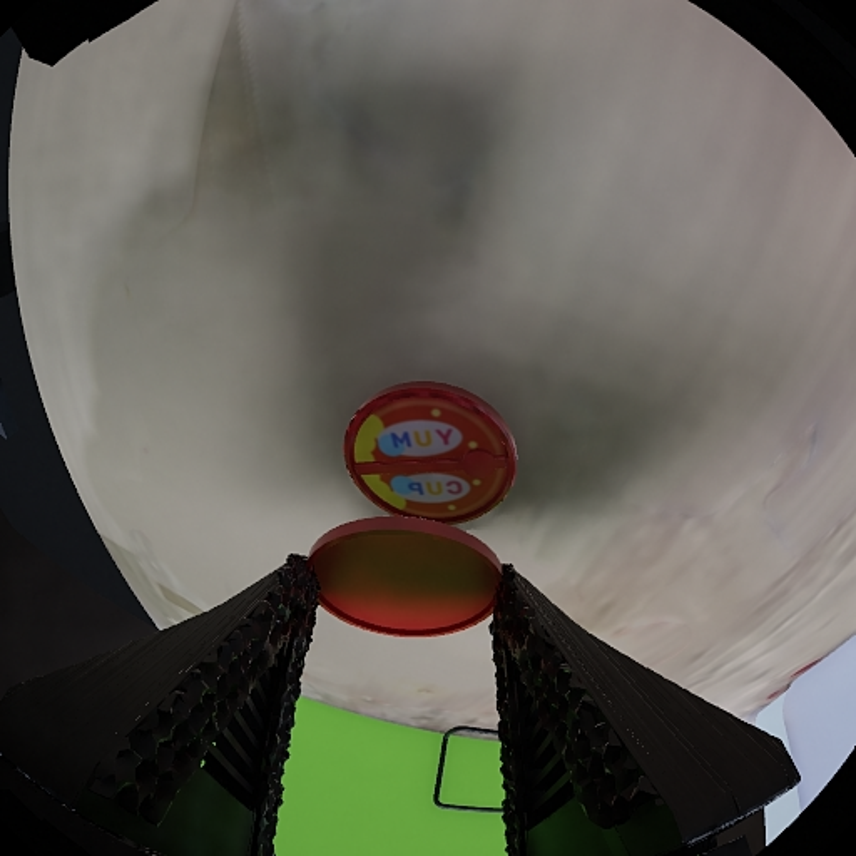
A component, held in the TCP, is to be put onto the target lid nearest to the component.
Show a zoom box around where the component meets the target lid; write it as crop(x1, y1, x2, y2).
crop(180, 290, 630, 740)
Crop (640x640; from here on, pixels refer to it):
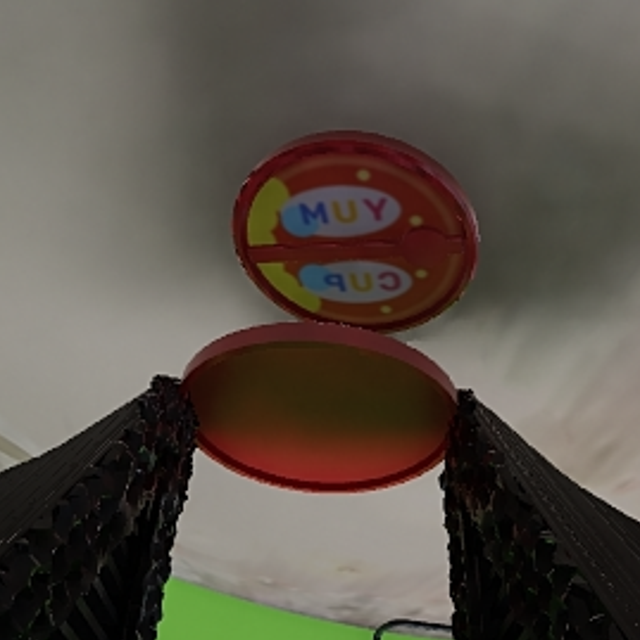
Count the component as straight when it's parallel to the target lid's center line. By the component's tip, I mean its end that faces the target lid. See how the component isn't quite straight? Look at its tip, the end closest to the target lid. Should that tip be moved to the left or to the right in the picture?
Right
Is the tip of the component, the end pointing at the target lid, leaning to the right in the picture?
No
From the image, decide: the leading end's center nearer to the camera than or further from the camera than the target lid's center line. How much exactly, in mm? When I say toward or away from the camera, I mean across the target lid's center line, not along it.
further, 13.8 mm
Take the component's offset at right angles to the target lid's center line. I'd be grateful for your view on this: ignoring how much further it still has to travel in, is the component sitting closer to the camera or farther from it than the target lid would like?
farther
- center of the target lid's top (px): (351, 252)
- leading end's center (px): (318, 412)
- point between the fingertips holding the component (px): (318, 416)
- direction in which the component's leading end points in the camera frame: [0.04, -0.56, 0.83]
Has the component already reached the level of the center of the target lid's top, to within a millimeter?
no
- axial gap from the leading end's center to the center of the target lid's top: 29.0 mm
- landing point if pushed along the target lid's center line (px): (344, 301)
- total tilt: 6 deg
